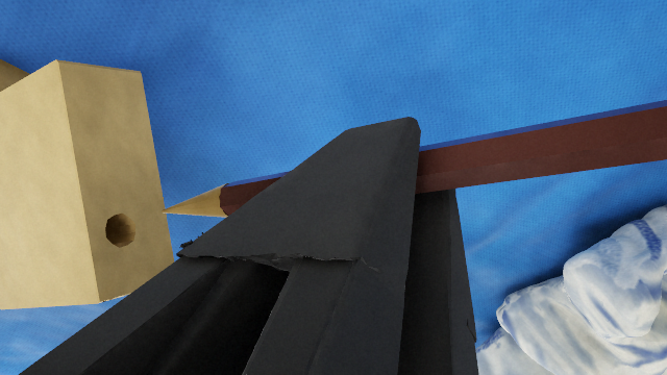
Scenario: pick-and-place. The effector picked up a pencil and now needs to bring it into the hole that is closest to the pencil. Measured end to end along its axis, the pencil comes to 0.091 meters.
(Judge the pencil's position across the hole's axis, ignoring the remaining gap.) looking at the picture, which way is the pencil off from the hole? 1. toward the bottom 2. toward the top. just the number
2

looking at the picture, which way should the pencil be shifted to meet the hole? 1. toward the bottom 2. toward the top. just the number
1

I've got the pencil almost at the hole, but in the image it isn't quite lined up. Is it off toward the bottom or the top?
top

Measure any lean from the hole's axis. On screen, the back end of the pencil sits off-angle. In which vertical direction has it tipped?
Down

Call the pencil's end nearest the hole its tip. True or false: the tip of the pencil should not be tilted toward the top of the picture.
True

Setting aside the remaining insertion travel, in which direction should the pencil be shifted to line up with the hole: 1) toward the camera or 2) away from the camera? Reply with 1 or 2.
2

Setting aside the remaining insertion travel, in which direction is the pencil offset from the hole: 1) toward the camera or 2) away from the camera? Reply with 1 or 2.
1
